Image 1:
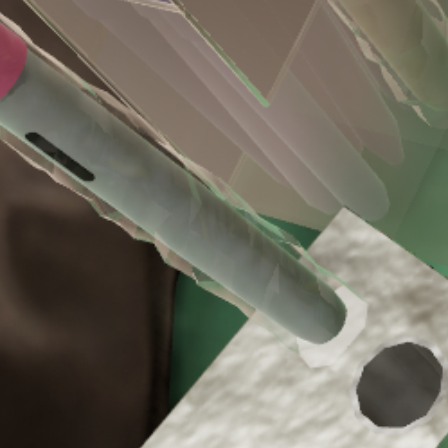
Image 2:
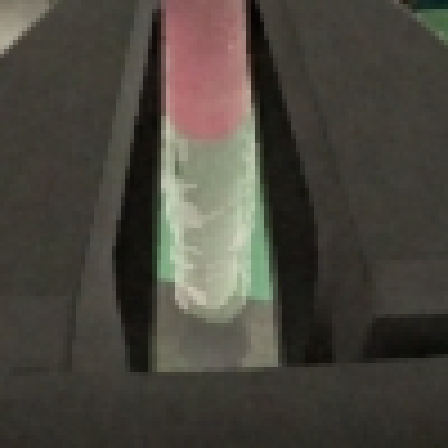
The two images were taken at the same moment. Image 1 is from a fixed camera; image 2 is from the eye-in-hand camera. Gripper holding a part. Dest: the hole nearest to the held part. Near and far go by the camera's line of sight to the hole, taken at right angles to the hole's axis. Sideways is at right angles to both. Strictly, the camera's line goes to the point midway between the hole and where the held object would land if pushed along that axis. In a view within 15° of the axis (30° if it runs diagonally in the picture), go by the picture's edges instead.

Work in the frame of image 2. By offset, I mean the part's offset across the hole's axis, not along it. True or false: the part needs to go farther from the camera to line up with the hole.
True
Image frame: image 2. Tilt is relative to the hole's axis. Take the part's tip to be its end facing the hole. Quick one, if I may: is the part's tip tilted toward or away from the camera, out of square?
Away
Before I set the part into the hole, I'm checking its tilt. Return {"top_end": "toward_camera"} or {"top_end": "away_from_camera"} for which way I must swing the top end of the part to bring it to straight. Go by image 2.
{"top_end": "away_from_camera"}
